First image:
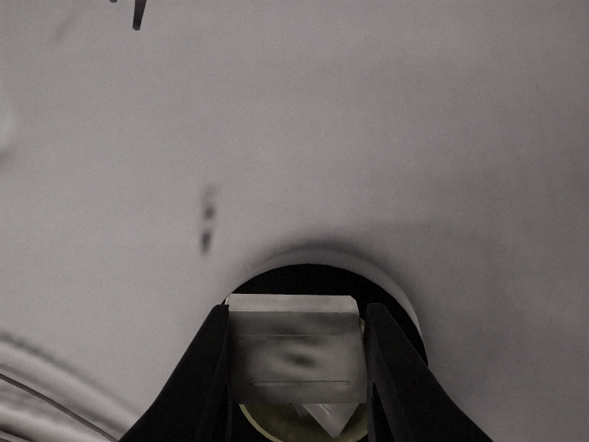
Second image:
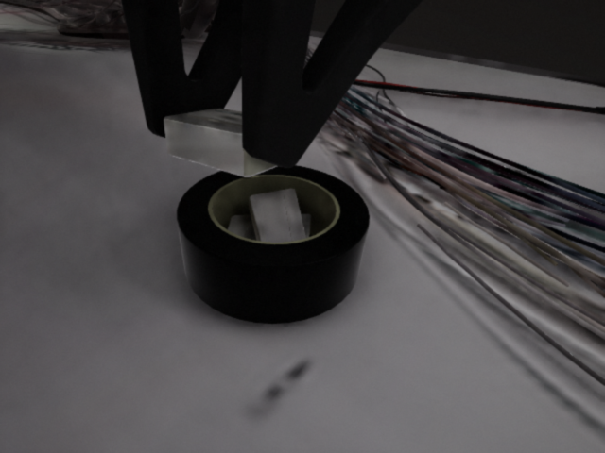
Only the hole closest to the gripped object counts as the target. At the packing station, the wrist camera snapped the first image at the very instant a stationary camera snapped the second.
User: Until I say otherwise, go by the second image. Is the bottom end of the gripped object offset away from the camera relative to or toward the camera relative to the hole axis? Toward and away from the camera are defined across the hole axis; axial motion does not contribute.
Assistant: toward
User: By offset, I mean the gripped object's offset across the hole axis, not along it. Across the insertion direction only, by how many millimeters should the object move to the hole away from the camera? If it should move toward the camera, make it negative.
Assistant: +14.1 mm
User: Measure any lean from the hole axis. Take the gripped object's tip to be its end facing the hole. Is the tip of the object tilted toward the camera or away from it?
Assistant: toward
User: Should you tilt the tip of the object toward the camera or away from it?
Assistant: away
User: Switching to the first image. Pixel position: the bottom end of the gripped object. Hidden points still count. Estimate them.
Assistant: [298, 338]
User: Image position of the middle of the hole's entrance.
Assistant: [310, 378]
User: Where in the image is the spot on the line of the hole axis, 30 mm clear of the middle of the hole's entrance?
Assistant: [298, 439]
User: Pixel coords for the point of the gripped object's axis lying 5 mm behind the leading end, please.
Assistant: [299, 349]
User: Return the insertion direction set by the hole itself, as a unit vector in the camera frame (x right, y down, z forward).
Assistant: [0.11, -0.16, 0.98]
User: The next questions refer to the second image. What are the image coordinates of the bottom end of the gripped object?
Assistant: [231, 156]
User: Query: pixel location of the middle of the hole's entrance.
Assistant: [275, 204]
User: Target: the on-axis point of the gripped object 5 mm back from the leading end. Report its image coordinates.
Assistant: [230, 134]
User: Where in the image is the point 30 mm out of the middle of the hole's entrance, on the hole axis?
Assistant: [277, 104]
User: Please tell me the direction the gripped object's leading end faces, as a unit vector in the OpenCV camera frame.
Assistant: [-0.04, 0.90, 0.43]
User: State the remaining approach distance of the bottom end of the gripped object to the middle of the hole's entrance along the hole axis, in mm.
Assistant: 22.0 mm
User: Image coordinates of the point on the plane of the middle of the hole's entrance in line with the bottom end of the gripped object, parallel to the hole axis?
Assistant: [235, 232]
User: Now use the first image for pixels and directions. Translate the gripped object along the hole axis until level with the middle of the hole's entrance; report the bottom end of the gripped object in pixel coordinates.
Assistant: [307, 306]
